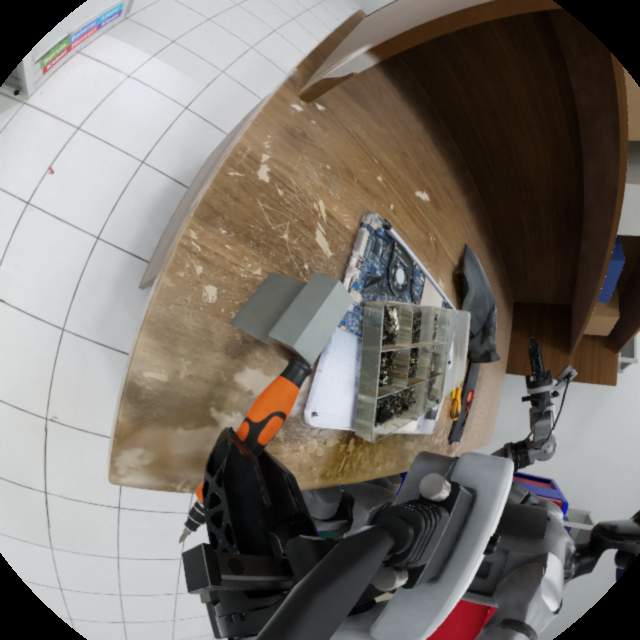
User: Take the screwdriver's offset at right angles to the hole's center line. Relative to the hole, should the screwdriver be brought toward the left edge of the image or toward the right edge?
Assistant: It should be brought toward the left edge.
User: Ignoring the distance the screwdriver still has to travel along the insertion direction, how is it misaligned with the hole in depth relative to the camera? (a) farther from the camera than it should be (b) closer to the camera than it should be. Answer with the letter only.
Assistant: b
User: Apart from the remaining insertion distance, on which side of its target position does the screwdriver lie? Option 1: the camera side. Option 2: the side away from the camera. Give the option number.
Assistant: 1
